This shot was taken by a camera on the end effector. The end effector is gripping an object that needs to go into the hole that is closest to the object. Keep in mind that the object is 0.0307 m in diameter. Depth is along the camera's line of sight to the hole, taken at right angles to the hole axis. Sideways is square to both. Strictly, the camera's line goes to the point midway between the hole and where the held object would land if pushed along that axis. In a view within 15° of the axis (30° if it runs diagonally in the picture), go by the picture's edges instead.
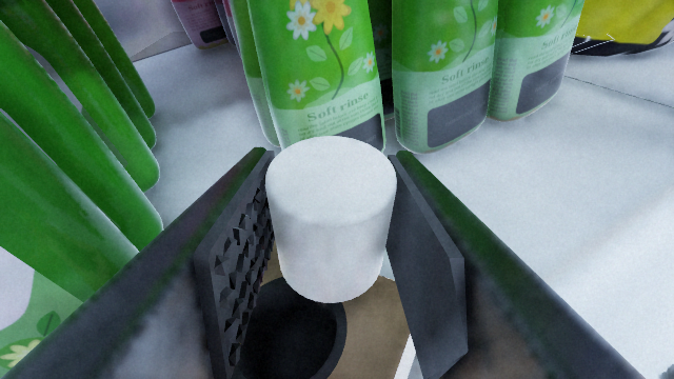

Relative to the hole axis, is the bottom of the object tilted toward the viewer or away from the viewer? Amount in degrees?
Away, 6°

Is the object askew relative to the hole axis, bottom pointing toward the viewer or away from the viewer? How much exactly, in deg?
Away, 6°

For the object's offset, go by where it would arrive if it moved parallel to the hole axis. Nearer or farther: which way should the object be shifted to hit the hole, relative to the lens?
Nearer

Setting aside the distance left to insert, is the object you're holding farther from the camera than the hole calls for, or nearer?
Farther

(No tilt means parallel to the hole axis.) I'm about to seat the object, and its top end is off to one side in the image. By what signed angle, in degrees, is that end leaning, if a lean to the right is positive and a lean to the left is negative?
9°
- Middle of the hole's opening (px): (285, 330)
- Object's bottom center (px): (331, 256)
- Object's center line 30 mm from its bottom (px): (331, 184)
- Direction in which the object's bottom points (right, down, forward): [-0.01, 0.72, 0.70]
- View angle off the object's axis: 33°
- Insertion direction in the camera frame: [0.17, 0.72, 0.67]
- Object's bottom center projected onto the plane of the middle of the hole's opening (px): (339, 283)
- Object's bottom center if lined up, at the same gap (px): (269, 306)
